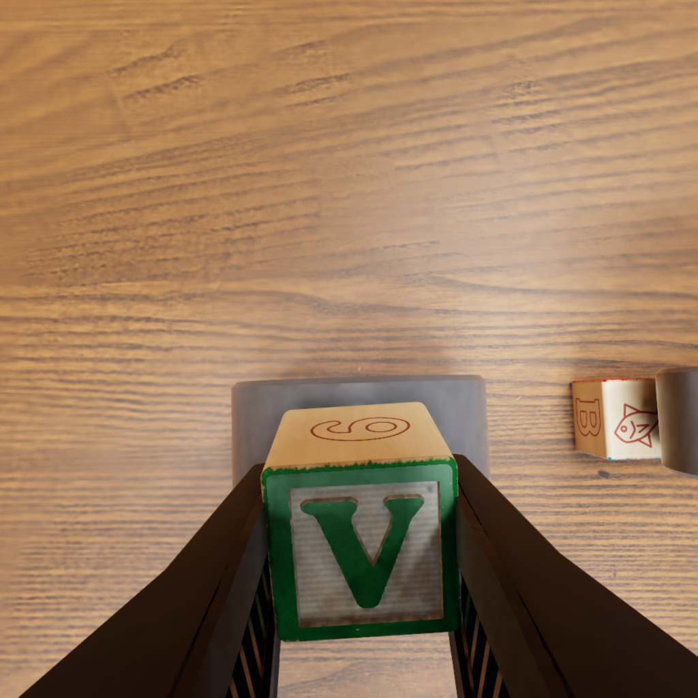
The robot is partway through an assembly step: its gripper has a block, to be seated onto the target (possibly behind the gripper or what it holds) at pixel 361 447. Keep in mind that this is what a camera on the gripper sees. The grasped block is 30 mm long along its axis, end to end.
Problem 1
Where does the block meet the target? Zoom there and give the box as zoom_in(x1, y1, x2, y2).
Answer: zoom_in(150, 320, 460, 630)
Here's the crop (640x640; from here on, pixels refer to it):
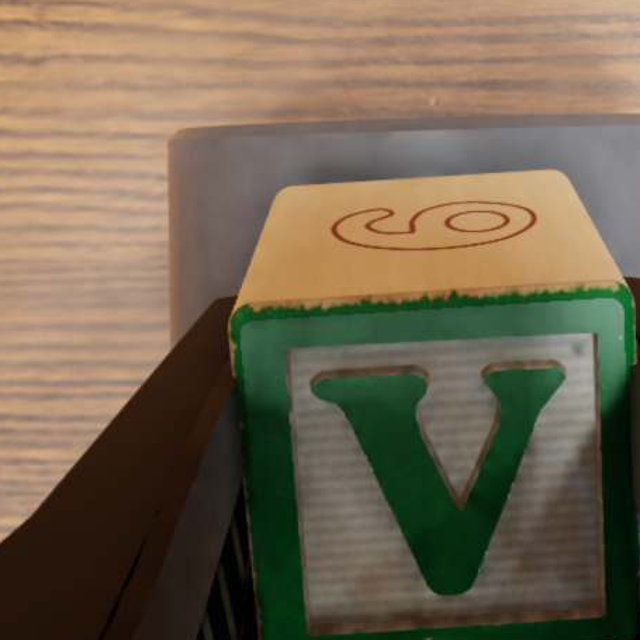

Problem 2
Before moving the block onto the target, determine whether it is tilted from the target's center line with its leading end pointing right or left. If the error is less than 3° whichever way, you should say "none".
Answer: none

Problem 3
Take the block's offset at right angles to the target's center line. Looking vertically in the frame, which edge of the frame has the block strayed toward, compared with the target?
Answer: The bottom edge

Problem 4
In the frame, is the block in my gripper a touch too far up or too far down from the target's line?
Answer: down

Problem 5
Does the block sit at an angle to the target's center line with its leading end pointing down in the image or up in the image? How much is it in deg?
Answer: 15° up

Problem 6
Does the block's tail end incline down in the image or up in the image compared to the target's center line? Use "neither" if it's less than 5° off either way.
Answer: Down

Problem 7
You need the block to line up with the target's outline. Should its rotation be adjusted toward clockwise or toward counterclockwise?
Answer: It should be adjusted toward clockwise.

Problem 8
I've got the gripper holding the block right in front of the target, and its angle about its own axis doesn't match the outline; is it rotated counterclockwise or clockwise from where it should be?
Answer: It's rotated 2° counterclockwise from where it should be.

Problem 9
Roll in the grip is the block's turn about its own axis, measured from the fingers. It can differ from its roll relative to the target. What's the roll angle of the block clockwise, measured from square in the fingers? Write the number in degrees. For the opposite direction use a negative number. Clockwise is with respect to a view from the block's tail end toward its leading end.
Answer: -1

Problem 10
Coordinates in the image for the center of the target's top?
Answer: (435, 264)

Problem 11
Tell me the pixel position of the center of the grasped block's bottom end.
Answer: (429, 314)

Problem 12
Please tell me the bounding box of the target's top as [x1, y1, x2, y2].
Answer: [354, 118, 518, 413]

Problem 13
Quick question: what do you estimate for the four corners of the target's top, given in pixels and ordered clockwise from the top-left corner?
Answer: (354, 123), (507, 118), (518, 408), (362, 413)

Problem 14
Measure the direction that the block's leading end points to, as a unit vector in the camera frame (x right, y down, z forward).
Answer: [-0.01, -0.18, 0.98]

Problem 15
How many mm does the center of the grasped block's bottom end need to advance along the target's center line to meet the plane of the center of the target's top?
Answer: Unclear from nearly end-on: probably 6 to 19 mm. A look from the side would help.

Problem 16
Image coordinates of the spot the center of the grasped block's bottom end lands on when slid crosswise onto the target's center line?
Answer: (437, 276)

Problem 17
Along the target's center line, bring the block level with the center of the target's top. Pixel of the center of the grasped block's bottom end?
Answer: (428, 299)
